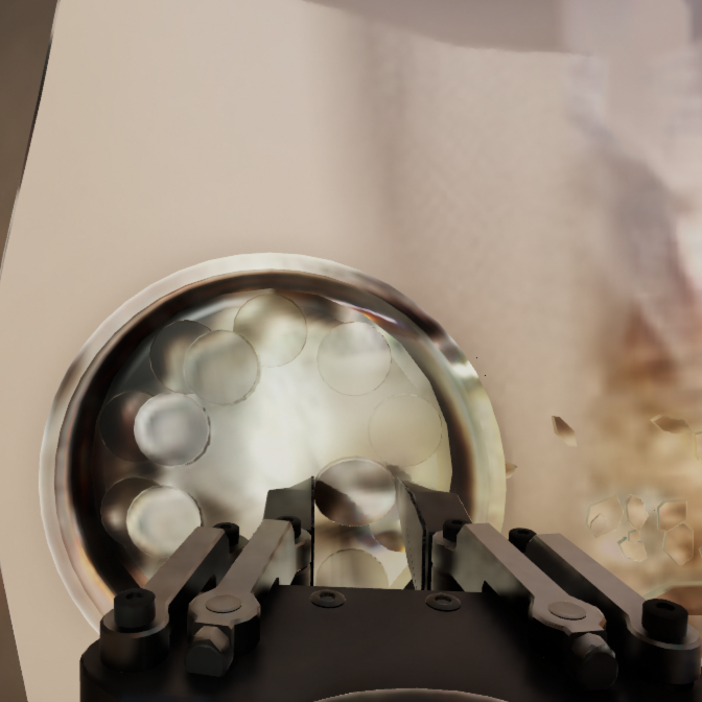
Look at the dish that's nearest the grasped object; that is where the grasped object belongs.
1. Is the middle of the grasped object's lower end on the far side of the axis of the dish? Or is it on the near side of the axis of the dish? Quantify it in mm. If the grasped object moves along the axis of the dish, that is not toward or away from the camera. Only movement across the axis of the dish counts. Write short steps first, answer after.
Leading end at [354, 489], dish at [270, 487]
Gap along the axis ≈ 14.7 mm
Pushed straight in, it lands at [352, 475]
Its miss has a component of 17.0 px to the near side
Scale that way ≈ 3.1 px/mm
Offset = 17.0 / 3.1 = 5.5 mm
Answer: near side, 5.5 mm

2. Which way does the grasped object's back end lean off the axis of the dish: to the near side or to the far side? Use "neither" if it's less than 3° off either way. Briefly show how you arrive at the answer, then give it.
Leading end at [354, 489]
10 mm back along its center line: [355, 511]
If it were straight, that would be at [355, 500]
The difference has a component of 12.1 px to the far side
At about 3.44 px/mm, that's 12.1 / 3.44 = 3.5 mm
Its back end leans asin(3.5 / 10) = 20° that way, so its leading end points to the near side
Answer: far side
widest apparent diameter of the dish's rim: 436 px
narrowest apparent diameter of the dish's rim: 424 px
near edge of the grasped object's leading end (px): [357, 454]
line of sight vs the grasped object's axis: 38°
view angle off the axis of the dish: 18°
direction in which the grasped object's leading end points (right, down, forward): [0.02, -0.41, 0.91]
